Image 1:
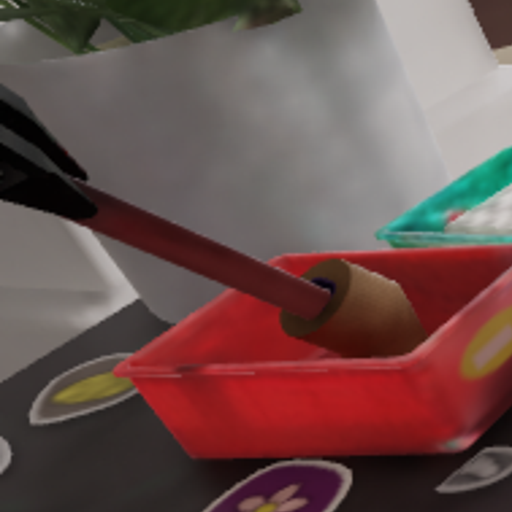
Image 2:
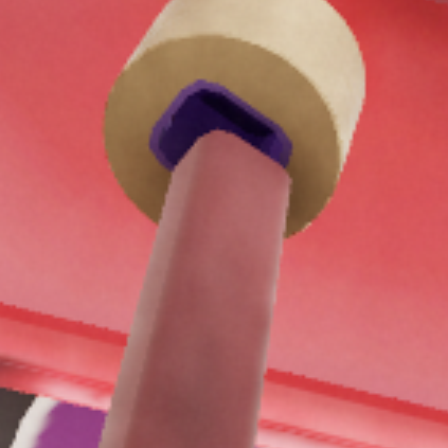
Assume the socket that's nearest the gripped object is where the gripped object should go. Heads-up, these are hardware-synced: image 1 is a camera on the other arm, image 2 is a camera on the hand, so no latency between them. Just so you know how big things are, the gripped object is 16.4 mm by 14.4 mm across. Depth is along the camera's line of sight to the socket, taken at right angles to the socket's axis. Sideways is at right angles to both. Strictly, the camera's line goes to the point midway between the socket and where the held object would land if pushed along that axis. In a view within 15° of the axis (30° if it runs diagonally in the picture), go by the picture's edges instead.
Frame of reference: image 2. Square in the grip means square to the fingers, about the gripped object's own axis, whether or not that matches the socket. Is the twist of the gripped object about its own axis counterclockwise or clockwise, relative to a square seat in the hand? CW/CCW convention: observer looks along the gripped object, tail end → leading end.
counterclockwise
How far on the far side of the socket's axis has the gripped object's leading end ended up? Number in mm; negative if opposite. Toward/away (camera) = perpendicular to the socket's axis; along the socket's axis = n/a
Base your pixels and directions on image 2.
3
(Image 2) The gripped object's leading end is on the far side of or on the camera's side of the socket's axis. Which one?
far side
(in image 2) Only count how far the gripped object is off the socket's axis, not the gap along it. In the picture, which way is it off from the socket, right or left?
right
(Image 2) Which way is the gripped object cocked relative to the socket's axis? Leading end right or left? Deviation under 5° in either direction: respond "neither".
left
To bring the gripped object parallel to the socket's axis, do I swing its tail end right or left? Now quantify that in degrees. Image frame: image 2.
left, 7°
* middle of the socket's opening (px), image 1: (315, 297)
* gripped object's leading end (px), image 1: (311, 302)
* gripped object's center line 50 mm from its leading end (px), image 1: (207, 257)
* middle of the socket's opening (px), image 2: (220, 146)
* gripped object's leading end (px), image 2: (230, 181)
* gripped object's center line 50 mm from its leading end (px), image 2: (188, 388)
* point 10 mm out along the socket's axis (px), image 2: (205, 177)
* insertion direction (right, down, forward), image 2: [0.20, -0.42, 0.89]
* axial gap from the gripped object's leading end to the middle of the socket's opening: 3 mm
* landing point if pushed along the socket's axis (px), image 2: (234, 173)
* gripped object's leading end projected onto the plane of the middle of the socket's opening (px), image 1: (317, 304)
